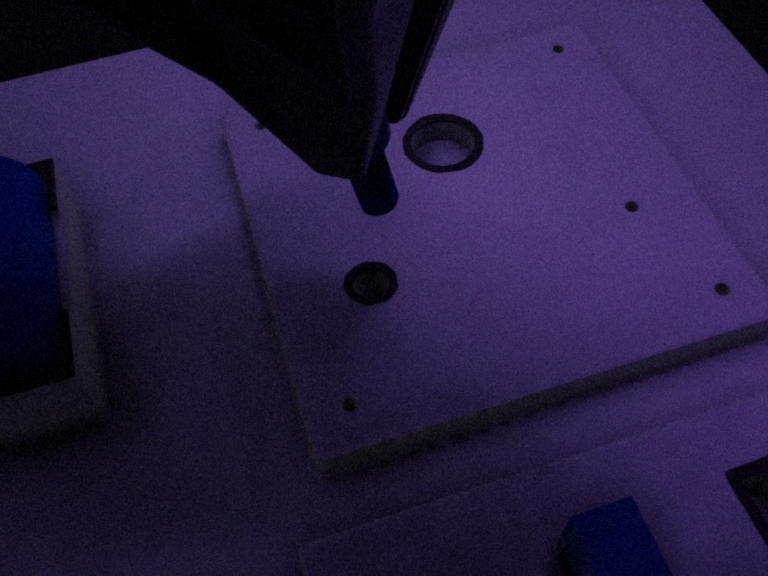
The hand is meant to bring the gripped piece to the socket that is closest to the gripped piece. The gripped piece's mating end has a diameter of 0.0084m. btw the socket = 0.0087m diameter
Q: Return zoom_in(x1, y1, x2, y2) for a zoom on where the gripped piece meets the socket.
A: zoom_in(310, 140, 500, 330)
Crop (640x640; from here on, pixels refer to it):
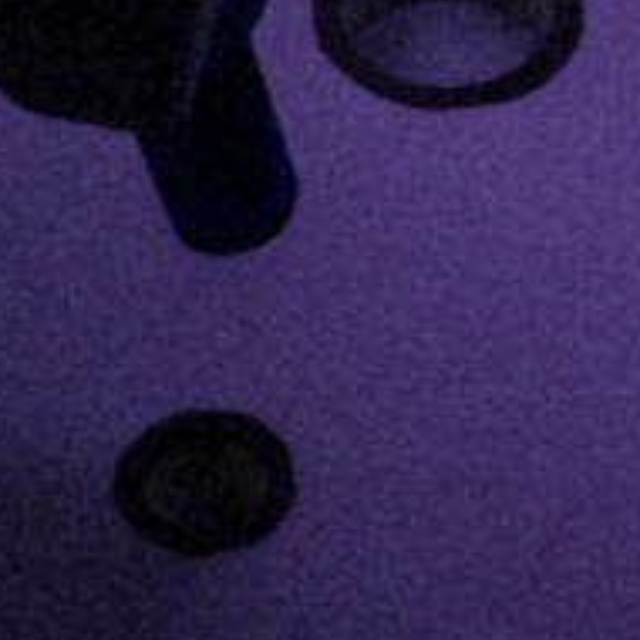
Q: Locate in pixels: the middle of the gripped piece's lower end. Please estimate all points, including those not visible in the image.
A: [234, 204]
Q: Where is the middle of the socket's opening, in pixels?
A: [205, 480]
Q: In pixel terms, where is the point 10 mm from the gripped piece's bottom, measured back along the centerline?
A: [199, 107]
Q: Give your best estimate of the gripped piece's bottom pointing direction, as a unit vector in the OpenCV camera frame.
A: [0.20, 0.47, 0.86]
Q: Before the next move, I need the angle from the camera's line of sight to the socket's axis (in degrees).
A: 34
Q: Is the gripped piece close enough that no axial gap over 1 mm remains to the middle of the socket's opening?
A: no
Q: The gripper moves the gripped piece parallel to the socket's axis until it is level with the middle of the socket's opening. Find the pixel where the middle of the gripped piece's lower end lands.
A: [256, 464]
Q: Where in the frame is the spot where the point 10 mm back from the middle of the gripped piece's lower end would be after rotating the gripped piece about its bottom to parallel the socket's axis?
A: [225, 94]
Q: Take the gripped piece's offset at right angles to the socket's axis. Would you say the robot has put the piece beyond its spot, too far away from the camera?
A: Yes
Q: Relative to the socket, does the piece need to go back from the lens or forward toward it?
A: Forward toward the lens, 1.0 mm.
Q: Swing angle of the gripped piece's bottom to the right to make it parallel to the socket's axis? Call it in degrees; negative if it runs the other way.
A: -9
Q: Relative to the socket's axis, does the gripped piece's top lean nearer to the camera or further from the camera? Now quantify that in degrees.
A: 4° nearer
